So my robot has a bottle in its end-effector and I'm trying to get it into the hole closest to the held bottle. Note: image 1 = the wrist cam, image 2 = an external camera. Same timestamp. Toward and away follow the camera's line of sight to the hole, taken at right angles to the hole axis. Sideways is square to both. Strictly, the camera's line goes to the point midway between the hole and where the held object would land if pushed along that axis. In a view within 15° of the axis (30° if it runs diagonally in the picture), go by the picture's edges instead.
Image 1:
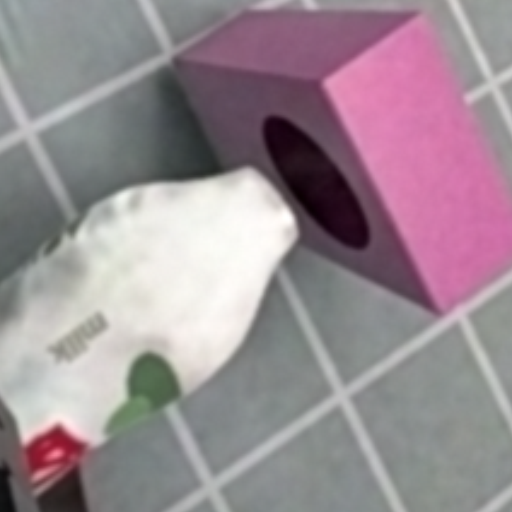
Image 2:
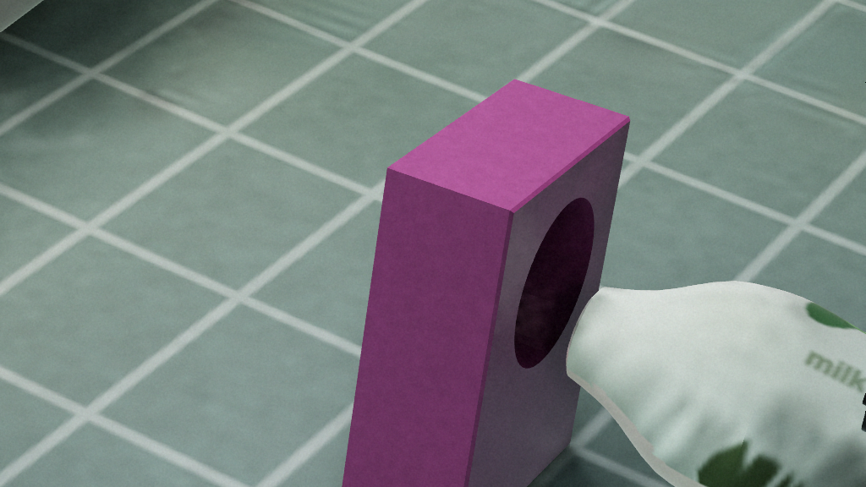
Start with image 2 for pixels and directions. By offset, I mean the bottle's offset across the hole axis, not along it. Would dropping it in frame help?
No
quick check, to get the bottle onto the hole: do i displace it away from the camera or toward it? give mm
toward the camera, 5.6 mm
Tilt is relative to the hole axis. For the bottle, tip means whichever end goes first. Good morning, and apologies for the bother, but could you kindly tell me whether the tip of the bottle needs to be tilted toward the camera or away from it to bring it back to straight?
Away
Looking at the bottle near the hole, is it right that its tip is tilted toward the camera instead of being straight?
Yes
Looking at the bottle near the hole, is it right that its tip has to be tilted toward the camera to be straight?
No
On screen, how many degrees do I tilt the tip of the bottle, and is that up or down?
3°, down
